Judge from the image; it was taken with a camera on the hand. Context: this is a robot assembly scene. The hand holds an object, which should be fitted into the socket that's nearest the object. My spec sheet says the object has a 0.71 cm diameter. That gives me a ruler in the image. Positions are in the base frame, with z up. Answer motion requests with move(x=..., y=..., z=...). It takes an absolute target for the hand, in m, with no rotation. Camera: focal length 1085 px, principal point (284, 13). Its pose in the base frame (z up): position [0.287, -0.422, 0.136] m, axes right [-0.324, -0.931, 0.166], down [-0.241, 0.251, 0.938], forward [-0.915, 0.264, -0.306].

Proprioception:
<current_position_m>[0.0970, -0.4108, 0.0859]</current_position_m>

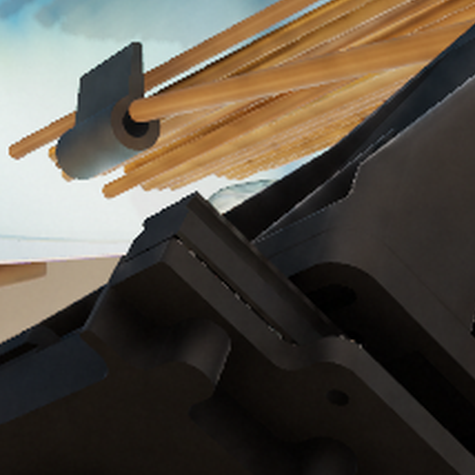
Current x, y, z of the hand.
[0.0970, -0.4108, 0.0859]
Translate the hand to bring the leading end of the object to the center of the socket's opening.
move(x=0.0904, y=-0.4061, z=0.0877)
